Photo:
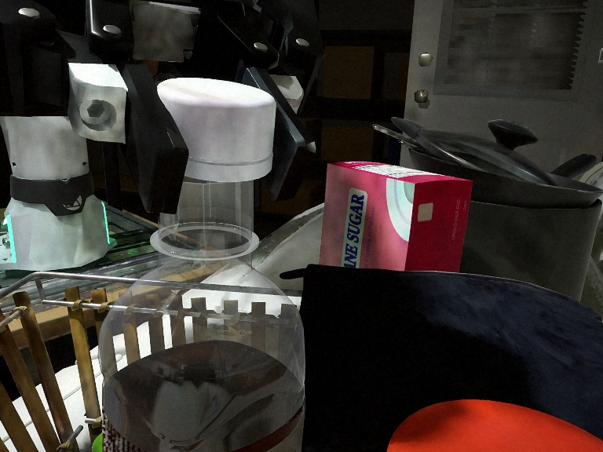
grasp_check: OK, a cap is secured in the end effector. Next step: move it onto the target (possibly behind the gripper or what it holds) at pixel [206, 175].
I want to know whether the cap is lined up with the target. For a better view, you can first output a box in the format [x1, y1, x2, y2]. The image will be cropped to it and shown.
[120, 60, 330, 270]
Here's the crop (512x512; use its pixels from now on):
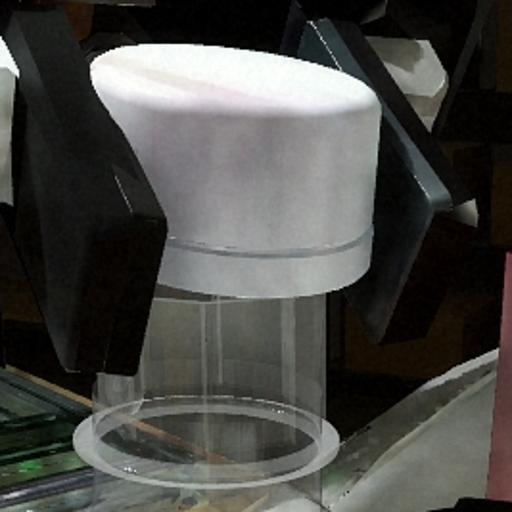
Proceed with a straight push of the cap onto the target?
No. Tilt the cap's top 5° to the left and 11° further from the camera, pivoting on its bottom. Move the cap 2.3 mm to the left and 2.8 mm further from the camera. Then slide it straight on.
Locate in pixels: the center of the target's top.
(209, 280)
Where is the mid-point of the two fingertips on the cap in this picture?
(284, 305)
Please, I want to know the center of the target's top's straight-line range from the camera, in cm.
14.0 cm
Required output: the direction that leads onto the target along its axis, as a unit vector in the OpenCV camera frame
[-0.03, 0.96, 0.28]
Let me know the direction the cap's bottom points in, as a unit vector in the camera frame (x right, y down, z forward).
[-0.15, 0.89, 0.44]
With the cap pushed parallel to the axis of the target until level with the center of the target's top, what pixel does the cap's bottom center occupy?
(230, 285)
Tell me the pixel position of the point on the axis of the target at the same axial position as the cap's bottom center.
(208, 242)
